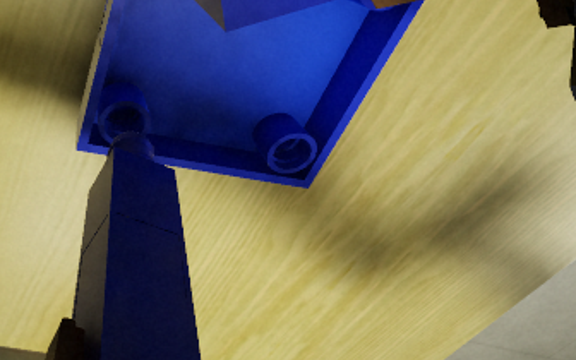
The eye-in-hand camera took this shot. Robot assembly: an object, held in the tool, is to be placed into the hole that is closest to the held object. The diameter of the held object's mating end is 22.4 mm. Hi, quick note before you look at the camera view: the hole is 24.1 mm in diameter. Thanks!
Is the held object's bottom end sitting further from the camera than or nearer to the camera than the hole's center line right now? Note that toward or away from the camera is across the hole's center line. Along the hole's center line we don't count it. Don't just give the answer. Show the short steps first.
Leading end at (130, 147), hole at (124, 124)
Gap along the axis ≈ 34.8 mm
Pushed straight in, it lands at (124, 112)
Its miss has a component of 11.5 px nearer to the camera
Scale that way ≈ 1.44 px/mm
Offset = 11.5 / 1.44 = 8.0 mm
So: nearer
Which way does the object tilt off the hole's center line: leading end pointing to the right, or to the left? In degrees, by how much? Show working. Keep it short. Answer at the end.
Leading end at (130, 147)
50 mm back along its center line: (130, 224)
If it were straight, that would be at (144, 220)
The difference has a component of 14.7 px to the left
At about 2.51 px/mm, that's 14.7 / 2.51 = 5.9 mm
Its tail end leans asin(5.9 / 50) = 7° that way, so its leading end points to the right
So: 7° right
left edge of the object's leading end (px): (110, 149)
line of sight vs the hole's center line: 32°
